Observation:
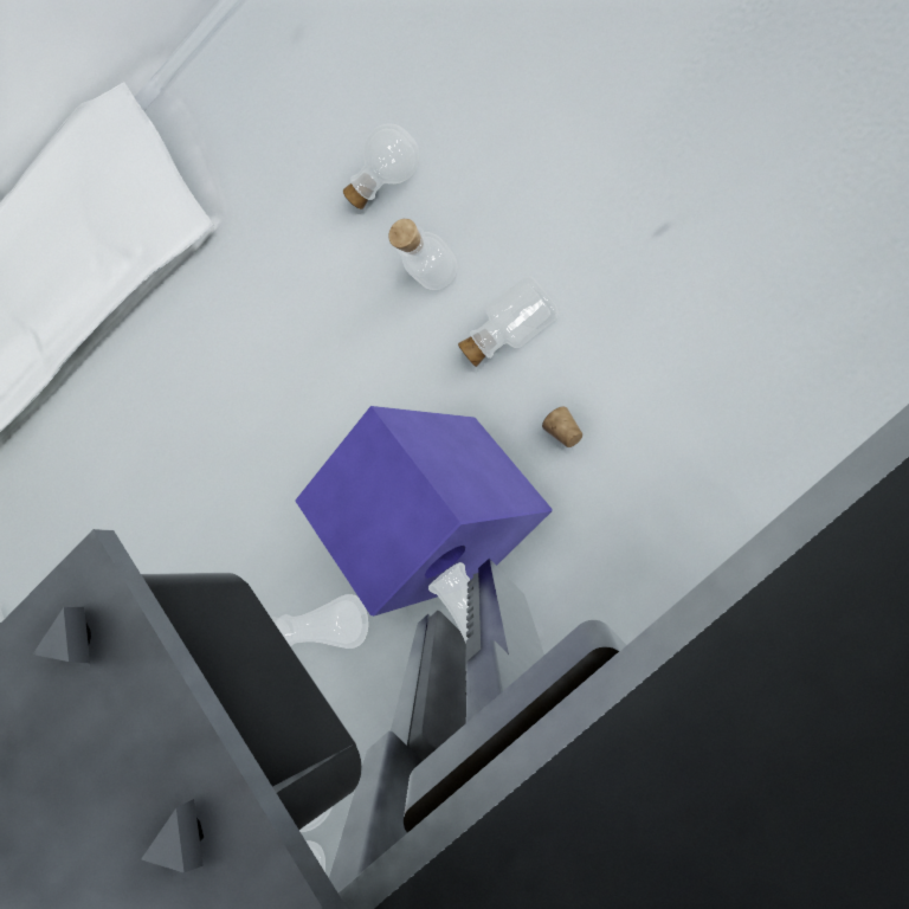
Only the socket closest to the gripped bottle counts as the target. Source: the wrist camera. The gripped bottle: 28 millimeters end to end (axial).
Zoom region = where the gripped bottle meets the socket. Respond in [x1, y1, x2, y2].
[390, 520, 510, 640]
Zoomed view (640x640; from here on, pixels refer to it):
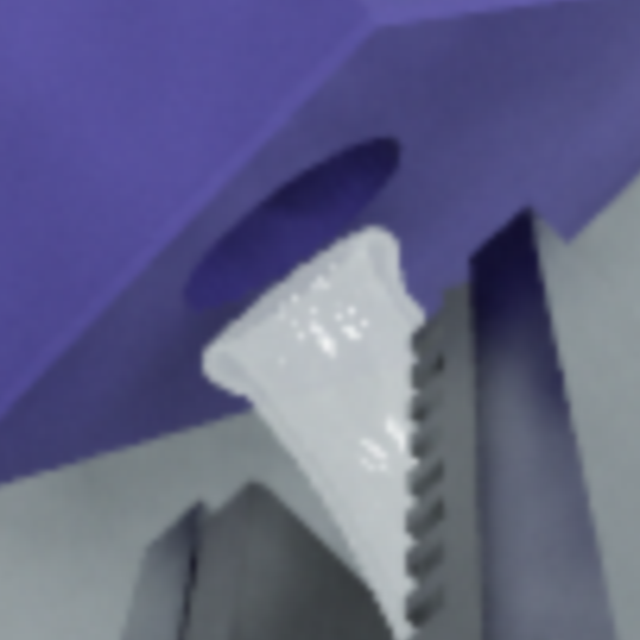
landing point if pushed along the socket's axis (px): (270, 265)
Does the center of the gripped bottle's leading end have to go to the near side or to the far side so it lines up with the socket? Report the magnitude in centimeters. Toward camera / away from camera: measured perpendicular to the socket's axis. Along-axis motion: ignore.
0.34 cm to the near side
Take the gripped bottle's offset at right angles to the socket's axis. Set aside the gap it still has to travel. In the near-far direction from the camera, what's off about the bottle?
It's too far from the camera.
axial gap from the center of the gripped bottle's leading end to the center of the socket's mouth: 0.14 cm
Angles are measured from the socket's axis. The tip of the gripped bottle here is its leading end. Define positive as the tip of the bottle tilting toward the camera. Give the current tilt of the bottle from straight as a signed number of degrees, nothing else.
7.0
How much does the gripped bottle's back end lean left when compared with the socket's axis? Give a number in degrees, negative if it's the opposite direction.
-0.2
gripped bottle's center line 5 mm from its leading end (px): (354, 378)
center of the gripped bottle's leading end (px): (288, 289)
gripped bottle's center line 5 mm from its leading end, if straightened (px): (353, 377)
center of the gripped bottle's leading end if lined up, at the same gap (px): (310, 249)
